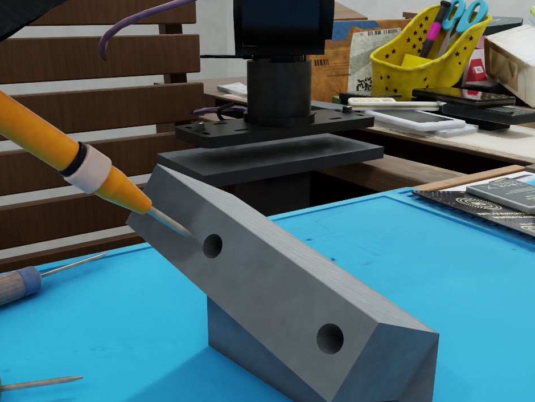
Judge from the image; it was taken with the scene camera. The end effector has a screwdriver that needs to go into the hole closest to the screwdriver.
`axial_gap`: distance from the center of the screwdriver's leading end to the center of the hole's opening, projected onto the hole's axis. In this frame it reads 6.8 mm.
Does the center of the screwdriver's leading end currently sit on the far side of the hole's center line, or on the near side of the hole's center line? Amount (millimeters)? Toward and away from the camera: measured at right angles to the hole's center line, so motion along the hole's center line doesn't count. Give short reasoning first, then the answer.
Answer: Leading end at [194, 238], hole at [212, 246]
Gap along the axis ≈ 6.8 mm
Pushed straight in, it lands at [209, 242]
Its miss has a component of 4.1 px to the far side
Scale that way ≈ 2.57 px/mm
Offset = 4.1 / 2.57 = 1.6 mm
Answer: Far side, 1.6 mm
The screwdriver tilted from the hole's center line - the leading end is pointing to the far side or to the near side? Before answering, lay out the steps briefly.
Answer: If it were straight, the screwdriver would be seen about 43° from end-on
It's seen about 56° from end-on
Its rear end leans 56 - 43 = 13° to the far side, so its leading end points to the near side
Answer: Near side
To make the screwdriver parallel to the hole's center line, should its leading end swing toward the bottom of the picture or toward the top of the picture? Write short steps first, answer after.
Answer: Leading end at [194, 238]
50 mm back along its center line: [44, 140]
If it were straight, that would be at [42, 194]
The difference has a component of 54.1 px toward the top of the picture
At about 4.45 px/mm, that's 54.1 / 4.45 = 12.2 mm
Its rear end leans asin(12.2 / 50) = 14° that way, so its leading end points toward the bottom of the picture
Answer: Up
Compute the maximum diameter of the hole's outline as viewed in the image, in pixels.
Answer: 25 px
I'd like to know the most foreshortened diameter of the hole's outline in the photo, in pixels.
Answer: 19 px
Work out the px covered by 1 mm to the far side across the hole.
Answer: 2.6
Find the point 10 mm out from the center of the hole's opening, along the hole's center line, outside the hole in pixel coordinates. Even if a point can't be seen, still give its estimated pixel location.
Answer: [189, 239]
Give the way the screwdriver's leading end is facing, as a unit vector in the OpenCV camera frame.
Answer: [0.65, 0.49, 0.58]
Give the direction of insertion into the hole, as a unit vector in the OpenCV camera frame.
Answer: [0.59, 0.23, 0.77]
